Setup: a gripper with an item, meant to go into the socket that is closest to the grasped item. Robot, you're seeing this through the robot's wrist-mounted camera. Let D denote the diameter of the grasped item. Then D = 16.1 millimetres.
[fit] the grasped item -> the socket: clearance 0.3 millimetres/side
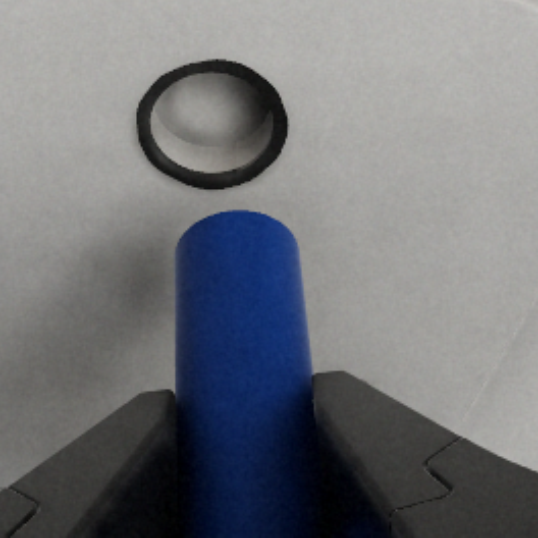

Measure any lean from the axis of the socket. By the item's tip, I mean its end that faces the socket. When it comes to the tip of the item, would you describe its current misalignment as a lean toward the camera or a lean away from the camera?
Toward

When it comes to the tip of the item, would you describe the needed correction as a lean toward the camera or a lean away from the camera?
Away

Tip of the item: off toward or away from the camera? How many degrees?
Toward, 5°

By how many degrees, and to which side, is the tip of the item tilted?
2° to the left

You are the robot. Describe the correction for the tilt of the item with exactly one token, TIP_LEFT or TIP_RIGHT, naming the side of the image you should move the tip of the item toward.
TIP_RIGHT

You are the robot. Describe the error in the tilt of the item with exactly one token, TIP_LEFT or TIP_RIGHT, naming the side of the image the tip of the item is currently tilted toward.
TIP_LEFT

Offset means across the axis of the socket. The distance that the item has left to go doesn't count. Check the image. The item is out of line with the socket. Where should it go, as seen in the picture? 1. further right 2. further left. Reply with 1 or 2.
2

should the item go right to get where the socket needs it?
no

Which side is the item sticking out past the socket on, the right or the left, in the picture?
right

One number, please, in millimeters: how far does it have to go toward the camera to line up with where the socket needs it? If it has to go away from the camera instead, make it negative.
+6.7 mm

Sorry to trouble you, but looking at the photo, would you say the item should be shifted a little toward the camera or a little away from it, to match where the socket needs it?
toward

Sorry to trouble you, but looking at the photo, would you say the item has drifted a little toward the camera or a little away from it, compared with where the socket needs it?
away
